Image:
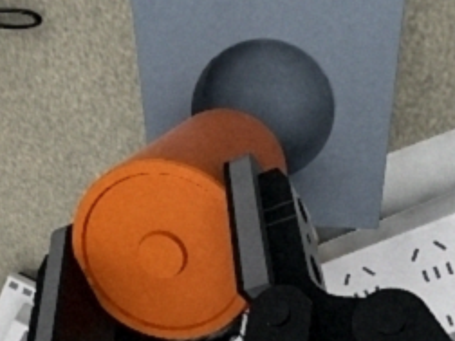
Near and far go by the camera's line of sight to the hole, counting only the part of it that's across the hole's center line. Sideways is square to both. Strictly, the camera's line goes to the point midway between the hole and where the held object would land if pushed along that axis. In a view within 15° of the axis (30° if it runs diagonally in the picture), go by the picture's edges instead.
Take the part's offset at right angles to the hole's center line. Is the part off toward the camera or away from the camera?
away from the camera

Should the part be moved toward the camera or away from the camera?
toward the camera

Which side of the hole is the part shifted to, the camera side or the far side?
The far side, 24.8 mm.

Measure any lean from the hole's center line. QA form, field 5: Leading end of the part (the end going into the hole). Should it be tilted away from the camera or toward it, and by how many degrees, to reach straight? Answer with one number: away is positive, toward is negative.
-6°

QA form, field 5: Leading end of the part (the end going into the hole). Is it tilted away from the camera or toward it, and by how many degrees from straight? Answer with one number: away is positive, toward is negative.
6°

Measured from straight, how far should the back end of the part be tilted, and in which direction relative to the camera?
6°, away from the camera

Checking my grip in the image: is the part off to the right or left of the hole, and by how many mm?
Left, 3.5 mm

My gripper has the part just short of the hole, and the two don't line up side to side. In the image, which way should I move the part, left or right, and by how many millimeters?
Right, 3.5 mm

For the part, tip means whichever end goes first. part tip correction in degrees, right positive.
-3

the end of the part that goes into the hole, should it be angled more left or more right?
left
